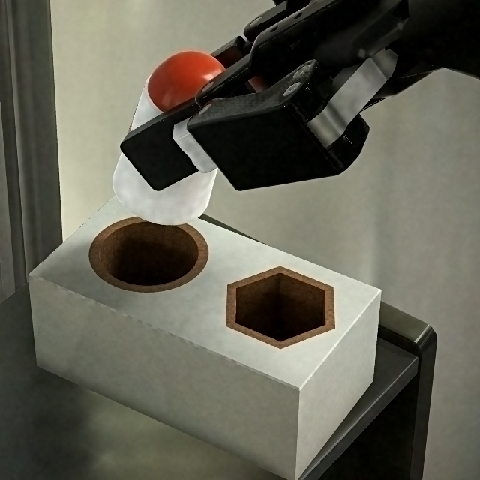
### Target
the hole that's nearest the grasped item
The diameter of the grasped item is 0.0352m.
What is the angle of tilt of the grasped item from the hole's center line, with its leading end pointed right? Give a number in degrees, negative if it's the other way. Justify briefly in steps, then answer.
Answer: Leading end at (159, 193)
50 mm back along its center line: (193, 86)
If it were straight, that would be at (156, 75)
The difference has a component of 36.1 px right
At about 2.98 px/mm, that's 36.1 / 2.98 = 12.1 mm
Its back end leans asin(12.1 / 50) = 14° that way, so its leading end points left
=> -14
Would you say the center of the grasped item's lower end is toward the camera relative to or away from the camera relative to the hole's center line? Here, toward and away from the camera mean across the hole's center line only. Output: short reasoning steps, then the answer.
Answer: Leading end at (159, 193), hole at (148, 252)
Gap along the axis ≈ 25.1 mm
Pushed straight in, it lands at (161, 247)
Its miss has a component of 5.0 px away from the camera
Scale that way ≈ 1.75 px/mm
Offset = 5.0 / 1.75 = 2.9 mm
=> away
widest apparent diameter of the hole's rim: 100 px
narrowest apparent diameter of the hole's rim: 64 px
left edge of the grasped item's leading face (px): (112, 186)
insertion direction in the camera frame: [-0.01, 0.77, 0.64]
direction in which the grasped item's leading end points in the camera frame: [-0.26, 0.69, 0.67]
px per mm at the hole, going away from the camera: 1.8
